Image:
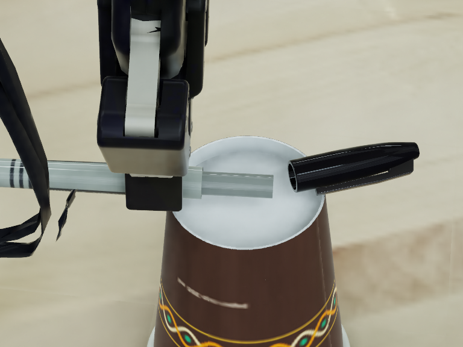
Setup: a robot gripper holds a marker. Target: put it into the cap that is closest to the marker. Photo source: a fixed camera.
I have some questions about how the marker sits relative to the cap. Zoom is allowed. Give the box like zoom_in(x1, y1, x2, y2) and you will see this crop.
zoom_in(180, 90, 350, 260)
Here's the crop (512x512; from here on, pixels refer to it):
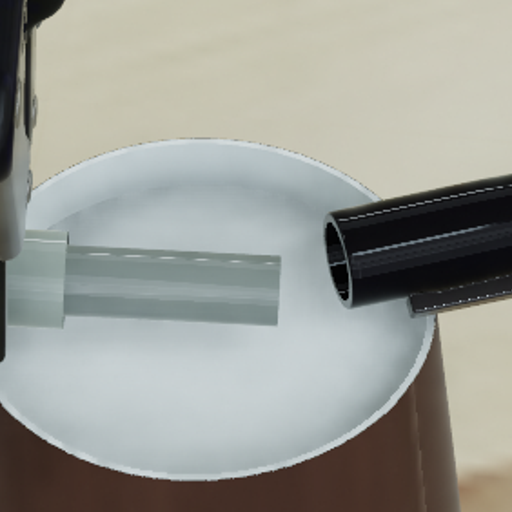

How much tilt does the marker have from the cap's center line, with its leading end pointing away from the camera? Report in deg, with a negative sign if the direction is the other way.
-10

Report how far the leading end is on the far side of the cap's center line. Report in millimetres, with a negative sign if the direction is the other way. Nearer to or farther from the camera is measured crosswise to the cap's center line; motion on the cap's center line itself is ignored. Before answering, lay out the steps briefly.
Leading end at (279, 291), cap at (337, 261)
Gap along the axis ≈ 9.7 mm
Pushed straight in, it lands at (352, 275)
Its miss has a component of 12.0 px toward the camera
Scale that way ≈ 1.7 px/mm
Offset = 12.0 / 1.7 = 7.1 mm
So: -7.1

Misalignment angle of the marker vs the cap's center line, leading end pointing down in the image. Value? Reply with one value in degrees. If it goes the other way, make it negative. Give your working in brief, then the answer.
Leading end at (279, 291)
30 mm back along its center line: (39, 279)
If it were straight, that would be at (47, 341)
The difference has a component of 62.7 px up in the image
At about 7.99 px/mm, that's 62.7 / 7.99 = 7.8 mm
Its rear end leans asin(7.8 / 30) = 15° that way, so its leading end points down in the image
So: 15

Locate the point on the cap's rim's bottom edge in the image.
(346, 301)

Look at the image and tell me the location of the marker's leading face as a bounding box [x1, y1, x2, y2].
[277, 256, 280, 326]

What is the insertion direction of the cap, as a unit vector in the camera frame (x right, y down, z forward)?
[0.96, -0.21, 0.17]

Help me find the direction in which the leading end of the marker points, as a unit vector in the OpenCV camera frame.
[1.00, 0.05, -0.01]

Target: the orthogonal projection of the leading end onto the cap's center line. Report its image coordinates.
(264, 277)
